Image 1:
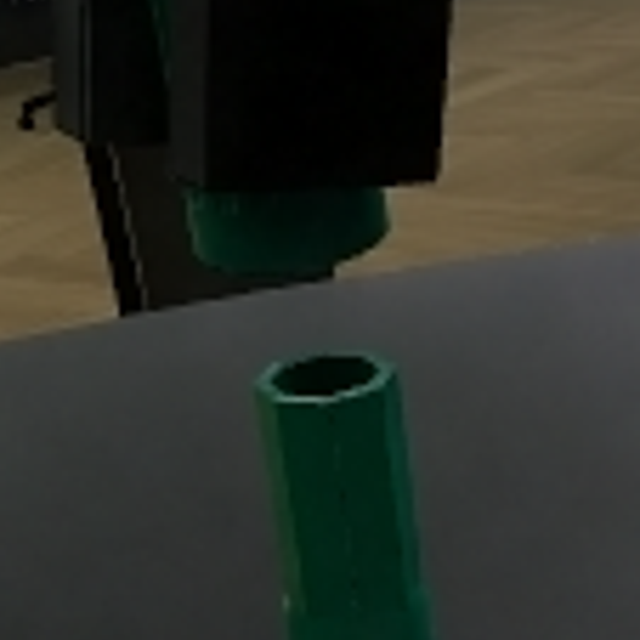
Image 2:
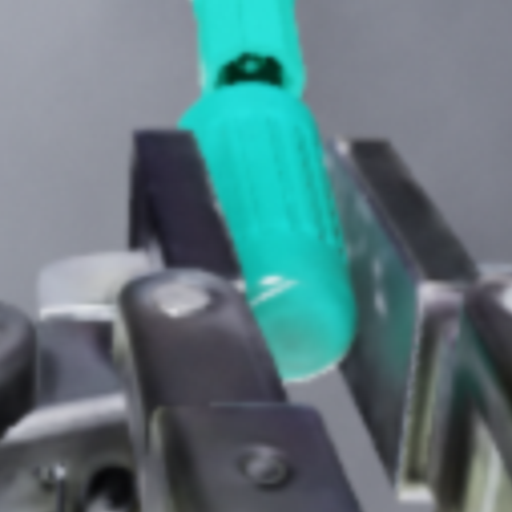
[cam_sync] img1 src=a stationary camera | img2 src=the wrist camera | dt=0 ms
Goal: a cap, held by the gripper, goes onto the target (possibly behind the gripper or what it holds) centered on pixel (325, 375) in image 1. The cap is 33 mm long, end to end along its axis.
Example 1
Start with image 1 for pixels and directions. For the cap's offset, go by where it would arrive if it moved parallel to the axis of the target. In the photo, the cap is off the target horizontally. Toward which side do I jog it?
The right side
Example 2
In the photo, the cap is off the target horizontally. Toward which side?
The left side
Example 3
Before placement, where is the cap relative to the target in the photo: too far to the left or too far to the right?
It's too far to the left.
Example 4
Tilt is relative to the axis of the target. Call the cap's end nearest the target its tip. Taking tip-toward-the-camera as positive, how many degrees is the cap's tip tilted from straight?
-5 degrees
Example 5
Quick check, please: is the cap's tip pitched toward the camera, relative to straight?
No
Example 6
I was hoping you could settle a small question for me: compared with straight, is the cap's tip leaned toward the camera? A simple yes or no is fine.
No
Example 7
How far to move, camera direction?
1.4 mm toward the camera.
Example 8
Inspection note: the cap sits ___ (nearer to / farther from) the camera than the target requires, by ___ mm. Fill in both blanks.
Farther from, 1.4 mm
